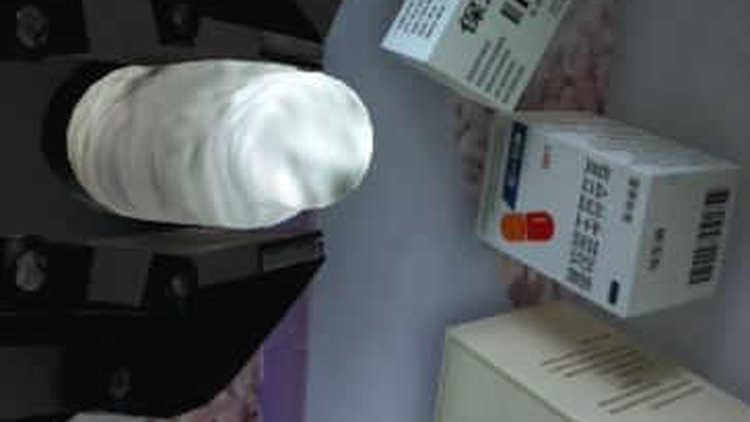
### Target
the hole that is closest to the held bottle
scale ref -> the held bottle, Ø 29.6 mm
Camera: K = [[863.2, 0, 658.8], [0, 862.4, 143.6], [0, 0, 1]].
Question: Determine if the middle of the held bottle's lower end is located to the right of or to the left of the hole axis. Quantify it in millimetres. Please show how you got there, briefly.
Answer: Leading end at x=148, y=141, hole at x=149, y=132
Gap along the axis ≈ 5.5 mm
Pushed straight in, it lands at x=140, y=134
Its miss has a component of 9.4 px to the left
Scale that way ≈ 5.71 px/mm
Offset = 9.4 / 5.71 = 1.6 mm
Answer: 1.6 mm left
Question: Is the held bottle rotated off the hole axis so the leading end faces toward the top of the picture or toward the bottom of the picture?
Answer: Down
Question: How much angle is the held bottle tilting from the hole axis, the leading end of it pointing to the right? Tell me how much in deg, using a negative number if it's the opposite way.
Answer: -14
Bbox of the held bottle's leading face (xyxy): [63, 66, 221, 217]
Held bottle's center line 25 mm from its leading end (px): x=217, y=141
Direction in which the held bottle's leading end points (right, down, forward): [-0.82, 0.00, 0.57]
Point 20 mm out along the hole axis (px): x=180, y=159
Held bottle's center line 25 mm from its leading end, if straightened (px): x=188, y=178
